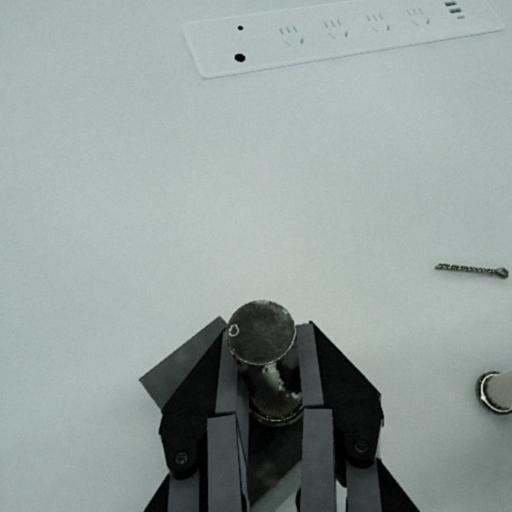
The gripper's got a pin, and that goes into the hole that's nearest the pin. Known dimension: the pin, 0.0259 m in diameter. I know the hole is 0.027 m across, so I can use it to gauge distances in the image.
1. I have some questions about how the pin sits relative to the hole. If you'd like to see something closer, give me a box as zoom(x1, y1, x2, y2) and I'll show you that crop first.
zoom(140, 262, 390, 512)
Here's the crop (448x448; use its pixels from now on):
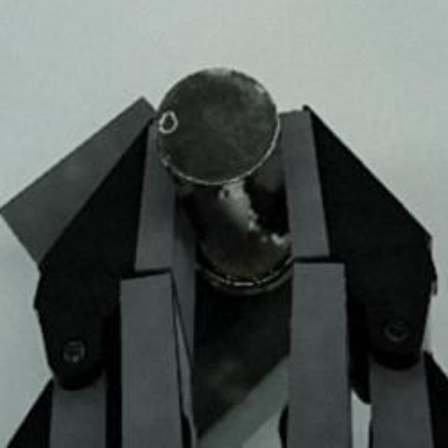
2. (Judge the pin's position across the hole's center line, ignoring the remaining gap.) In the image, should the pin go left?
Yes
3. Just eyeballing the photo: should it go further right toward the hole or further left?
It should go further left.
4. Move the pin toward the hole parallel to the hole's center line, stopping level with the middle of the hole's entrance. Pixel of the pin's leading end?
(248, 244)
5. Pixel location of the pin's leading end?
(246, 236)
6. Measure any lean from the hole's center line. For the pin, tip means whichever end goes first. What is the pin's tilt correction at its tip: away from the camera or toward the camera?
The tip needs 4° toward the camera.
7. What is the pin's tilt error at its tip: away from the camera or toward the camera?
The tip is off by 4° away from the camera.
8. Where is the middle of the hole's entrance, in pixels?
(187, 283)
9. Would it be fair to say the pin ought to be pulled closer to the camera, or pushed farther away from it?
pulled
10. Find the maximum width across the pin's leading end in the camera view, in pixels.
118 px
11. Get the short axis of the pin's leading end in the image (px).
117 px
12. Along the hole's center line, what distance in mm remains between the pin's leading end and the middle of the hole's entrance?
5.1 mm
